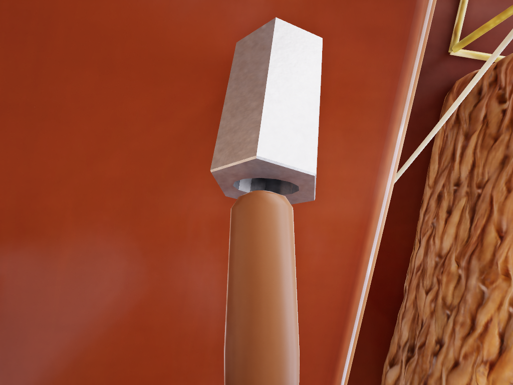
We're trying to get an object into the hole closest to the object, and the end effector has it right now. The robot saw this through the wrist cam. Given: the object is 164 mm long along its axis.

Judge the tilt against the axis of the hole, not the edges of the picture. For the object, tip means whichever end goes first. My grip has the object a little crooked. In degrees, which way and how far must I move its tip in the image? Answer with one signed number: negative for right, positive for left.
-6.7°
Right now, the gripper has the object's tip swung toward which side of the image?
Left
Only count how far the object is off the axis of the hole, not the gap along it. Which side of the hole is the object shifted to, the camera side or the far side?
The camera side, 3 mm.
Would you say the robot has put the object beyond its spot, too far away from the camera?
No
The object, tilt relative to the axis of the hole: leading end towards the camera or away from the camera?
Towards
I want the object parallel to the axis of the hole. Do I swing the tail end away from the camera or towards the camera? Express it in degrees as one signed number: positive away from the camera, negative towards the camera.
-12.0
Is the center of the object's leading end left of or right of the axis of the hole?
Left
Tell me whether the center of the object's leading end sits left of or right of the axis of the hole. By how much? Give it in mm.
Left, 1 mm
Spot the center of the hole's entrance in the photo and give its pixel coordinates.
[265, 187]
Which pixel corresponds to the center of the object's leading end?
[261, 194]
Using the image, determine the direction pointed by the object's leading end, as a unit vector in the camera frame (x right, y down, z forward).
[0.01, -0.98, 0.20]
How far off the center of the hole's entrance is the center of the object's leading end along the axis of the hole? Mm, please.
4 mm
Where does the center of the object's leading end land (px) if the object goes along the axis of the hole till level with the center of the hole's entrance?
[263, 181]
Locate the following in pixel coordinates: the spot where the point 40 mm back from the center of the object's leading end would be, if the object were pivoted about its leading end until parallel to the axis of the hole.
[240, 362]
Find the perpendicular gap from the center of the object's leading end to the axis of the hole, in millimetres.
4 mm
